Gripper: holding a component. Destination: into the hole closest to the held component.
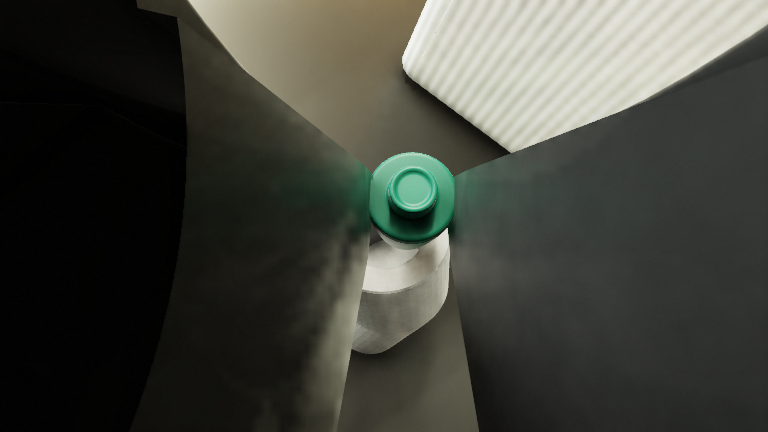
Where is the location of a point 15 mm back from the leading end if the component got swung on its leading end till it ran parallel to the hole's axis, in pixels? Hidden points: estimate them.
[403, 179]
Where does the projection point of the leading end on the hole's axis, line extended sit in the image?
[382, 218]
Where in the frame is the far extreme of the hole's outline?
[381, 204]
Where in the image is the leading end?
[407, 218]
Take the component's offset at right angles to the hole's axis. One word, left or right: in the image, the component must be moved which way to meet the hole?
left
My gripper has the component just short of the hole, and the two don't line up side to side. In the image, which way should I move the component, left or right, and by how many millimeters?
Left, 6.5 mm
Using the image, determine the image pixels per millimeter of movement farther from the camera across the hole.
2.9
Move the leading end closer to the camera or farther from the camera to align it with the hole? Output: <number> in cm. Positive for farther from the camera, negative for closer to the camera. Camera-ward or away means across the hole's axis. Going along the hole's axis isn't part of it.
0.11
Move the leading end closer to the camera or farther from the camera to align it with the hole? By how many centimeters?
0.11 cm farther
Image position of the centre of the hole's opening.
[385, 234]
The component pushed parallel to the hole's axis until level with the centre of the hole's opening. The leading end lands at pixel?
[408, 234]
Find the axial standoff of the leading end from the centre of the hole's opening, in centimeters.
0.75
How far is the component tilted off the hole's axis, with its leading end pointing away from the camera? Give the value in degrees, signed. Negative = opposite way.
26
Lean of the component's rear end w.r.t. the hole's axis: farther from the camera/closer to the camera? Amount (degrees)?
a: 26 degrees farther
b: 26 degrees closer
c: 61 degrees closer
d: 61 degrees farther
b
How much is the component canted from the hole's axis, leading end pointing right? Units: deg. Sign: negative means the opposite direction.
-2
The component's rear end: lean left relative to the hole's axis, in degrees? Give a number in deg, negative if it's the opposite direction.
-2
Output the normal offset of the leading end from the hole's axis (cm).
0.66
